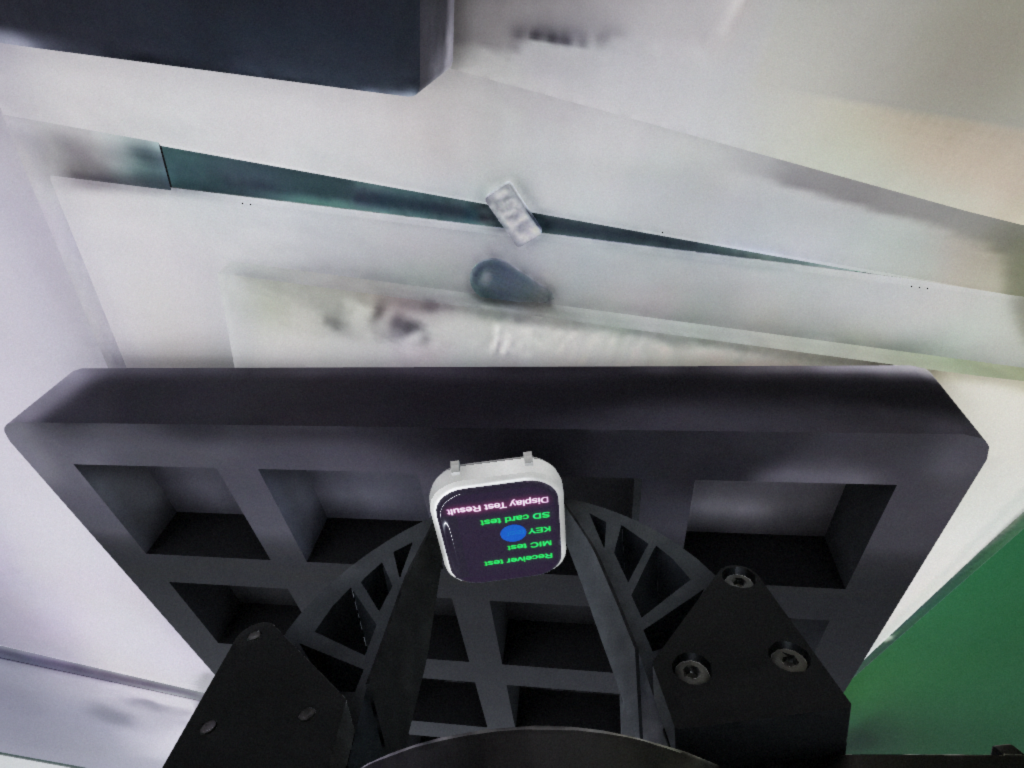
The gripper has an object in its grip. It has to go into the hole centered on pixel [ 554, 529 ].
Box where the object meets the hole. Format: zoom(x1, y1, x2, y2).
zoom(230, 250, 710, 730)
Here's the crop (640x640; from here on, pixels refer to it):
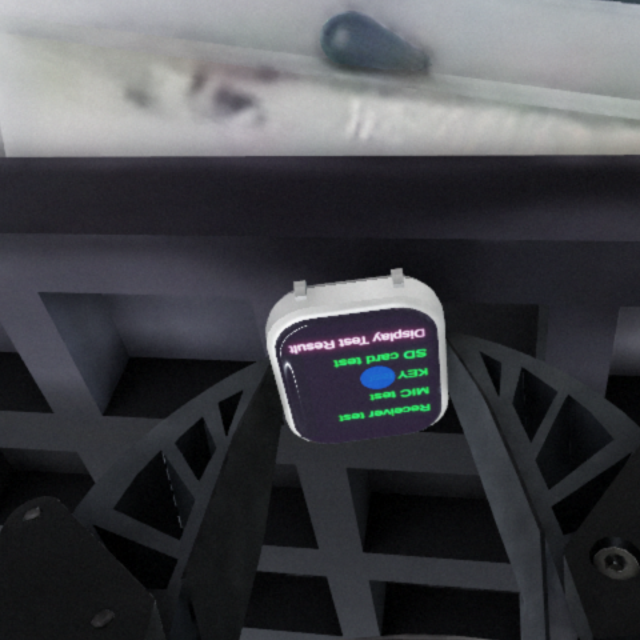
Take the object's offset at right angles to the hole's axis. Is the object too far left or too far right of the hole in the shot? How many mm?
Left, 18.4 mm
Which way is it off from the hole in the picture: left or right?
Left
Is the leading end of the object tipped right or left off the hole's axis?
Left
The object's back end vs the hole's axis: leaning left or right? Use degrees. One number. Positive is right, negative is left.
12
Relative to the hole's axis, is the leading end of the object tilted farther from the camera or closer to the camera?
Farther
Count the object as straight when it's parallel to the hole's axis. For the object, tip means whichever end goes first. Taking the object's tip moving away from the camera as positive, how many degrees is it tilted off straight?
2°
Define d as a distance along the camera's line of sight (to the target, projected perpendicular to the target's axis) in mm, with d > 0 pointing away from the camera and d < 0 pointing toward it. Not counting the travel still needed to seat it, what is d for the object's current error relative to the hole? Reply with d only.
-23.9
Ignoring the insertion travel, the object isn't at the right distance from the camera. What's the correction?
Move it farther from the camera.
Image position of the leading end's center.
[359, 341]
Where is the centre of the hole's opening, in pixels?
[432, 372]
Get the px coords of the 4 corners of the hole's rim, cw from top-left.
[310, 298], [551, 303], [539, 438], [337, 428]
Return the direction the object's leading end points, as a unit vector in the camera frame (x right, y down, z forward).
[-0.09, -0.59, 0.80]
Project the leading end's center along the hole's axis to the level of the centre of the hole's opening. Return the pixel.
[365, 300]
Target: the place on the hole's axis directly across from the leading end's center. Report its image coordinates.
[429, 413]
